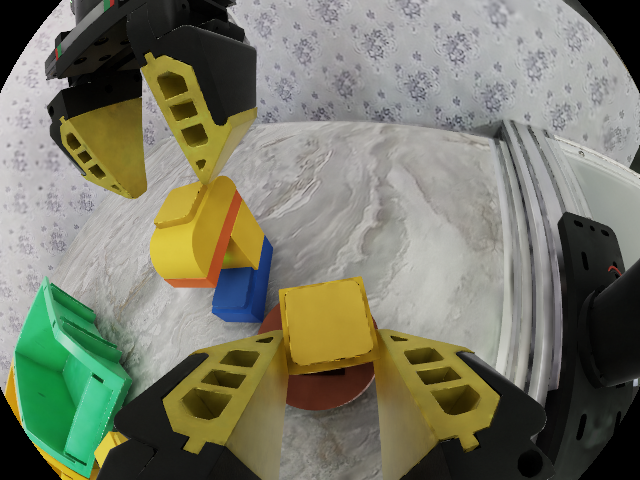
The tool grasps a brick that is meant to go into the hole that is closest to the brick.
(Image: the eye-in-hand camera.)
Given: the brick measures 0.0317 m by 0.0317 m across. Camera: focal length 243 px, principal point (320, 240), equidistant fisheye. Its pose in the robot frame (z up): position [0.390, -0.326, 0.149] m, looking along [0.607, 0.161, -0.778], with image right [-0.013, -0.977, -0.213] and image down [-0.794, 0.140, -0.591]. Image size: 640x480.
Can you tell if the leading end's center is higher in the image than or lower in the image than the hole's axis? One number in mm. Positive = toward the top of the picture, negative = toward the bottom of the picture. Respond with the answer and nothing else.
1.4
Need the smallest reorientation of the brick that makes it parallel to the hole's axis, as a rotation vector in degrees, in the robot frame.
[-10, 6, 0]
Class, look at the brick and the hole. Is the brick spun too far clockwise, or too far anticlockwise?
anticlockwise
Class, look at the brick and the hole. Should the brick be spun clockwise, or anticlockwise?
clockwise
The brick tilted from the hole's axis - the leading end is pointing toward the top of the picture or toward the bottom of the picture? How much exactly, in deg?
Up, 6°
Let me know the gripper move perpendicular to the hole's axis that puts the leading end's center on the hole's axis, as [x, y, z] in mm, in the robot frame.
[-1.3, 9.3, 0.0]
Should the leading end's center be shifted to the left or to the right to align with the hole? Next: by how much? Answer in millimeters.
Left, 9.3 mm
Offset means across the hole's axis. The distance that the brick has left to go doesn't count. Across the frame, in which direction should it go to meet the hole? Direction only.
left
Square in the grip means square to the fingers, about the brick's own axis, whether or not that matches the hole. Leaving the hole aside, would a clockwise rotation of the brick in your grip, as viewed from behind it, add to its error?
No
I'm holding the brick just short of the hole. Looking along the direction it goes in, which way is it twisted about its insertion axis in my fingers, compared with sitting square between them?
Counterclockwise
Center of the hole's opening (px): (314, 345)
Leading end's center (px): (328, 338)
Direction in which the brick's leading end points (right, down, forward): [0.04, 0.52, 0.85]
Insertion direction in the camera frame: [0.21, 0.59, 0.78]
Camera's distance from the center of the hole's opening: 13.3 cm
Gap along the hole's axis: 8.7 mm
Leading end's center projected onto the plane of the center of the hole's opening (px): (331, 342)
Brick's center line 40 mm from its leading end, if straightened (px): (307, 312)
